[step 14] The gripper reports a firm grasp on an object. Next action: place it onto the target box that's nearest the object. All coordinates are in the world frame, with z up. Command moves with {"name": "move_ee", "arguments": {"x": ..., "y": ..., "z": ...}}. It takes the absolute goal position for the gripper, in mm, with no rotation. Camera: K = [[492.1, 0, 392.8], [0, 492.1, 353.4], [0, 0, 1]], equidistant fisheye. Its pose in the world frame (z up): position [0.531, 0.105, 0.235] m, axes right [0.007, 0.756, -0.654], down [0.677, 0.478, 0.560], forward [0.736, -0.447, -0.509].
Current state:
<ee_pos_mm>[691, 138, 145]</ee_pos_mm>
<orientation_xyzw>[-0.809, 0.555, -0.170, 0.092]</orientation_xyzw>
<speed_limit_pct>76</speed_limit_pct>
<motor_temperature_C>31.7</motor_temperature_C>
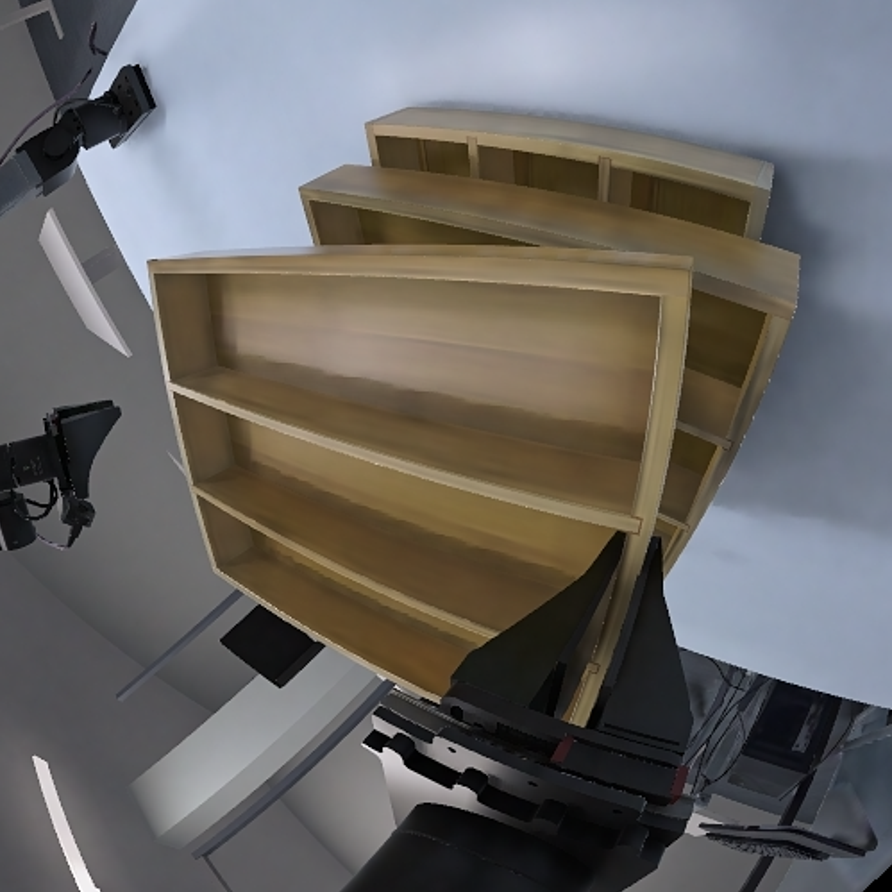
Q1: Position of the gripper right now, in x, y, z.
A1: [691, 138, 145]
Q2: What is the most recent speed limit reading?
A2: 76%
